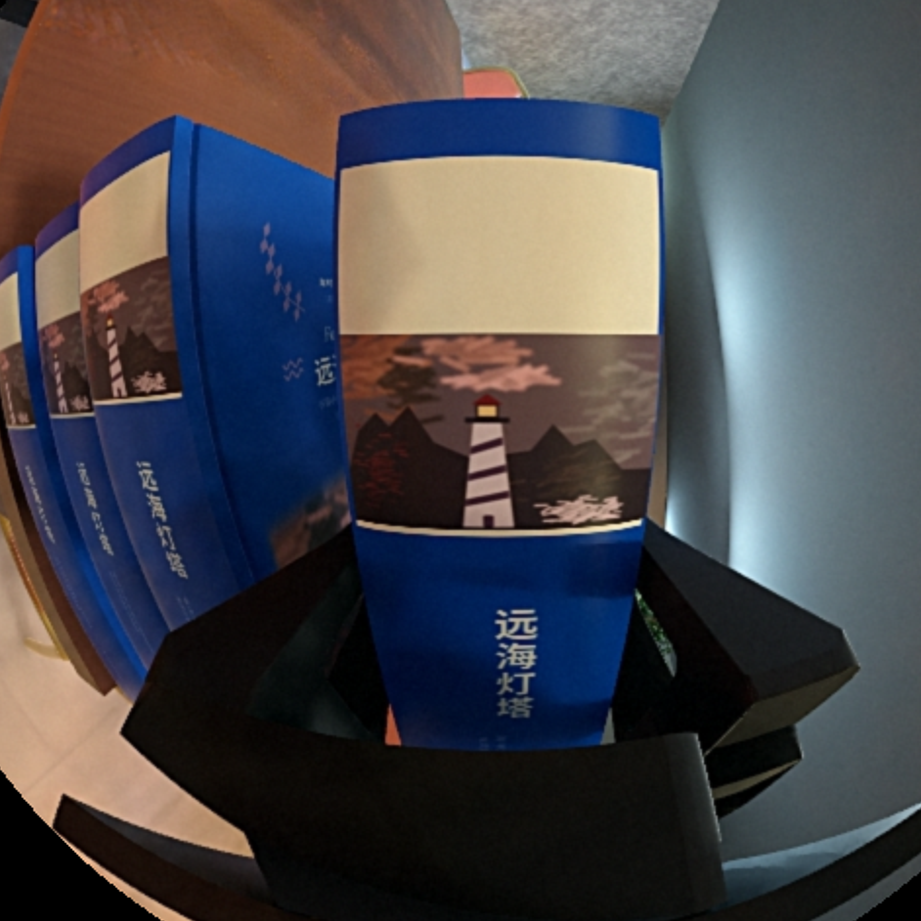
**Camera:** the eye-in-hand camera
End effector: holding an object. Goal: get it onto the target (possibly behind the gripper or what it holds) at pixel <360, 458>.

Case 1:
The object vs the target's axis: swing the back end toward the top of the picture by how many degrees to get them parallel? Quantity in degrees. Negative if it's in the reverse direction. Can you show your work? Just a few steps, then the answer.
Leading end at (430, 520)
30 mm back along its center line: (514, 521)
If it were straight, that would be at (513, 521)
The difference has a component of 1.2 px toward the bottom of the picture
At about 2.81 px/mm, that's 1.2 / 2.81 = 0.4 mm
Its back end leans asin(0.4 / 30) = 1° that way, so its leading end points toward the top of the picture
Final answer: 1

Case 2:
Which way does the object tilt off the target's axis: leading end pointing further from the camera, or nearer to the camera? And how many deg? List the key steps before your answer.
If it were straight, the object would be seen about 71° from end-on
It's seen about 81° from end-on
Its back end leans 81 - 71 = 10° further from the camera, so its leading end points nearer to the camera
Final answer: Nearer, 10°

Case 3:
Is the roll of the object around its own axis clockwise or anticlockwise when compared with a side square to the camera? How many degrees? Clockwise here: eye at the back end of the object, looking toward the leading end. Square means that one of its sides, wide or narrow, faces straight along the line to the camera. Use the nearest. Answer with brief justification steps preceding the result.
Across its leading end, its midline runs from (422, 209) to (449, 703)
Square to the camera, that would run from (442, 263) to (437, 778)
So it's rolled about 29° anticlockwise
Final answer: Anticlockwise, 29°

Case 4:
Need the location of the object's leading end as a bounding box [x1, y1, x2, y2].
[338, 114, 460, 843]

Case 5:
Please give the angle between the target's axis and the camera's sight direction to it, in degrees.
61°

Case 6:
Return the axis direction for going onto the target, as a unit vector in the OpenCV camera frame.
[-0.99, 0.06, 0.15]

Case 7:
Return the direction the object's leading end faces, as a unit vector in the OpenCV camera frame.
[-1.00, 0.00, -0.02]

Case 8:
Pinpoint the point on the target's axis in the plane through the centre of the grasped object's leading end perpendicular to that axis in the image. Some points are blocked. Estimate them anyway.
(429, 458)

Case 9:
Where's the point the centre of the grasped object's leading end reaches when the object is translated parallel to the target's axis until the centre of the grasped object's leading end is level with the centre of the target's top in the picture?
(361, 517)

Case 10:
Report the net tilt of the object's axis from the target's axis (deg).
11°
